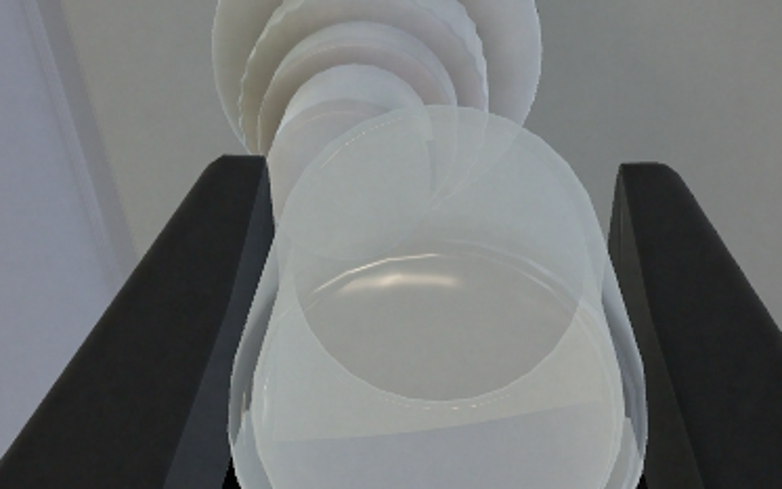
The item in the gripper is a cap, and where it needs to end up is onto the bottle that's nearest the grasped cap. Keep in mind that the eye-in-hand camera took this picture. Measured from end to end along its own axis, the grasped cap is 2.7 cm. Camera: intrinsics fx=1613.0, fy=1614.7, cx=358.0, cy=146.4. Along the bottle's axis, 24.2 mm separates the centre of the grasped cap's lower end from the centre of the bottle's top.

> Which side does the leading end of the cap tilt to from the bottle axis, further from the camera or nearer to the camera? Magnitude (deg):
further, 2°

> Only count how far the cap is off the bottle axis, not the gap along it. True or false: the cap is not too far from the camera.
True

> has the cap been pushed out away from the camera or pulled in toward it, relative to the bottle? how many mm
pulled in toward the camera, 3 mm
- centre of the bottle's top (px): [346, 184]
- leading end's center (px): [438, 262]
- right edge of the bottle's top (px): [430, 196]
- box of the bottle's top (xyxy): [262, 103, 429, 263]
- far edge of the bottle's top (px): [336, 263]
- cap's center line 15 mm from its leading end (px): [437, 347]
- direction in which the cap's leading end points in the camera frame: [0.05, -0.25, 0.97]
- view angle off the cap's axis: 19°
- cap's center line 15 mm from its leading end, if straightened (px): [434, 354]
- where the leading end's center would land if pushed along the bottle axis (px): [442, 156]
